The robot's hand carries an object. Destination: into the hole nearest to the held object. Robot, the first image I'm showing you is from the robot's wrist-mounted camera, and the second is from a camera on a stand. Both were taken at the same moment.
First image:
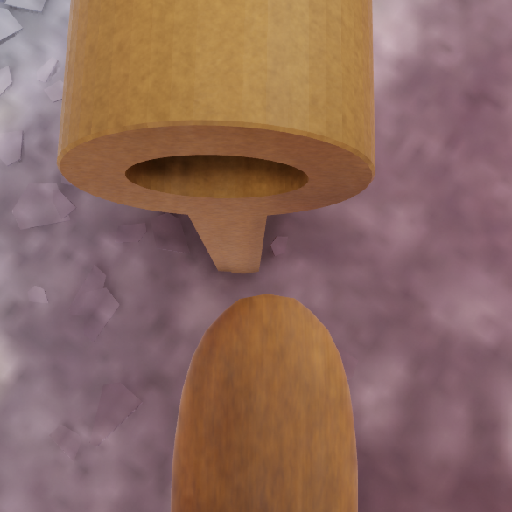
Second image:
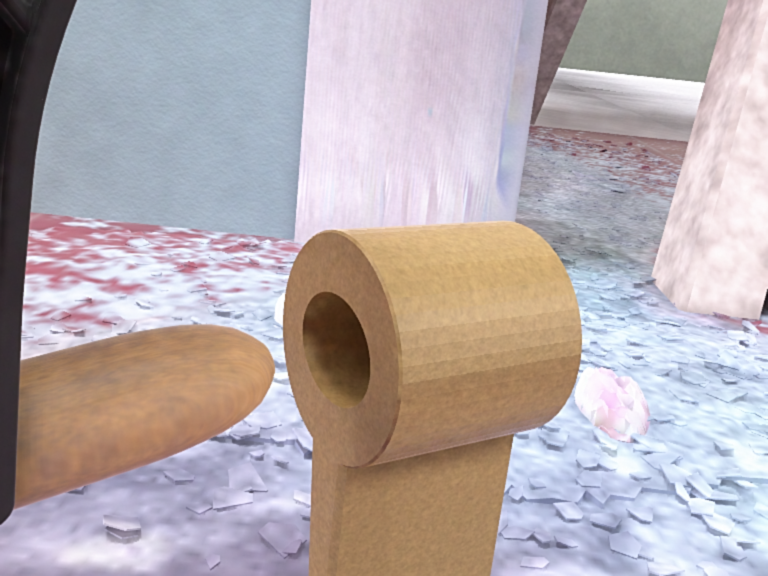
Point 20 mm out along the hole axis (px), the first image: (213, 293)
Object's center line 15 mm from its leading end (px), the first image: (266, 388)
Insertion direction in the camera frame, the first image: [0.01, -0.96, 0.29]

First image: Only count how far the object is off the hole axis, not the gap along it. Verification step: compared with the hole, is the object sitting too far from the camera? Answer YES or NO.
NO

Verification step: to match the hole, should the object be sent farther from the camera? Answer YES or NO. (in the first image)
YES
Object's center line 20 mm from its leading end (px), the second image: (174, 386)

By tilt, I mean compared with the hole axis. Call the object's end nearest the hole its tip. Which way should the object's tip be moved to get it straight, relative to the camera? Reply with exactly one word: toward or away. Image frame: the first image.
away

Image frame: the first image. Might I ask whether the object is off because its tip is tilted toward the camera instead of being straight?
Yes
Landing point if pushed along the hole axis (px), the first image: (269, 172)
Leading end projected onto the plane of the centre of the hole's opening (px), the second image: (355, 346)

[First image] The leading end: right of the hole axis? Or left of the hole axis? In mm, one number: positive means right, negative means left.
8.9
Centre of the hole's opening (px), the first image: (217, 178)
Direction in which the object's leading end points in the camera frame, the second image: [0.84, -0.23, 0.48]
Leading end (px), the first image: (268, 293)
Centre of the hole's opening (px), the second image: (334, 349)
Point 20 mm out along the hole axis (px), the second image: (252, 360)
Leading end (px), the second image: (268, 358)

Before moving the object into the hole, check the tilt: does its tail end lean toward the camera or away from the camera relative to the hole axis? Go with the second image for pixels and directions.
Away

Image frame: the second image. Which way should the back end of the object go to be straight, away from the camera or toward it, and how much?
Toward the camera, 3 degrees.
